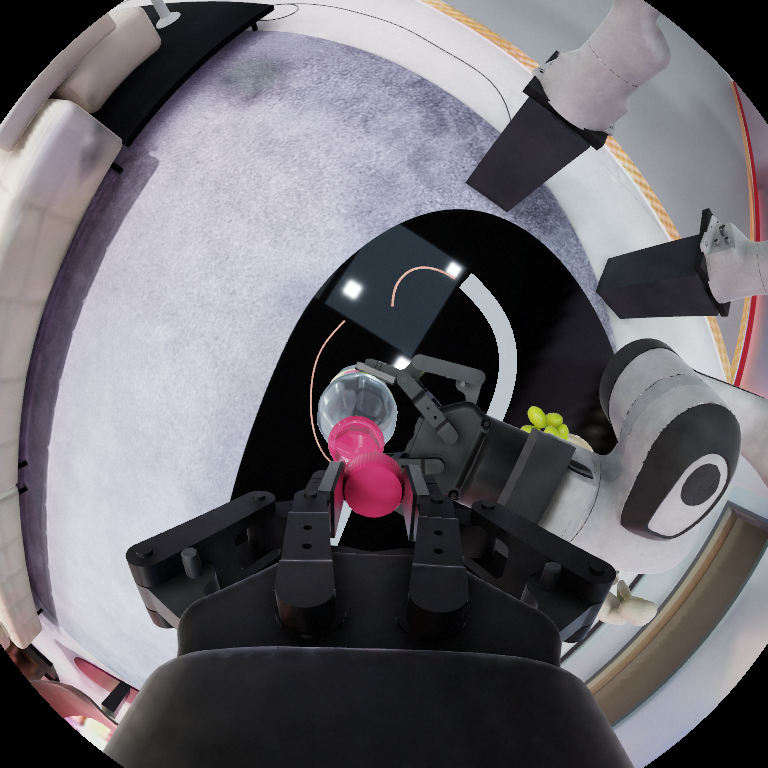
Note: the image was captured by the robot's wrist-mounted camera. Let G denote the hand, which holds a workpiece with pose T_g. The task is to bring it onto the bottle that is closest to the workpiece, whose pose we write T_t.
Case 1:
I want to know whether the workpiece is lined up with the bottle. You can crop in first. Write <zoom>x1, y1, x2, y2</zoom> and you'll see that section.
<zoom>300, 390, 430, 520</zoom>
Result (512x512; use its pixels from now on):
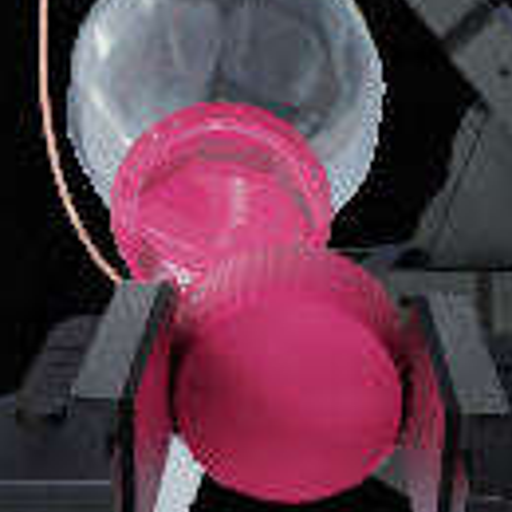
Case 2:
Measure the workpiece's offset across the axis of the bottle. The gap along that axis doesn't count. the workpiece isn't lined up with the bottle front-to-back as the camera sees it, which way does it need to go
forward, toward the camera
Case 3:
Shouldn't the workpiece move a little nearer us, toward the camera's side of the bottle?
Yes
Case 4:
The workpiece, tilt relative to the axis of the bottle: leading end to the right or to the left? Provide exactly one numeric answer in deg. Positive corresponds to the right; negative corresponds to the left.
4
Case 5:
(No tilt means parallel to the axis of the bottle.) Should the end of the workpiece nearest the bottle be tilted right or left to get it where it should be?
left
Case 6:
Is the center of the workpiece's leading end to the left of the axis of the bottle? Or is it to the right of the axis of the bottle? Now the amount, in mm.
8.2 mm right
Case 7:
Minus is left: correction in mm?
-8.2 mm
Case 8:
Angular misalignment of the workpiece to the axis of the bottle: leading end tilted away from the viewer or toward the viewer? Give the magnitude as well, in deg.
1° away
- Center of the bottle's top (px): (220, 250)
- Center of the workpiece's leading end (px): (290, 352)
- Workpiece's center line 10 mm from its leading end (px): (289, 384)
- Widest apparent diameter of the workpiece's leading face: 232 px
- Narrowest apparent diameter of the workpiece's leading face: 209 px
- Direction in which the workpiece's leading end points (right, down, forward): [-0.01, -0.11, 0.99]
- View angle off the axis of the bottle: 20°
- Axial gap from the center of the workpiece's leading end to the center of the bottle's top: 3.9 mm
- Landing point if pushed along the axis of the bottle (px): (289, 340)
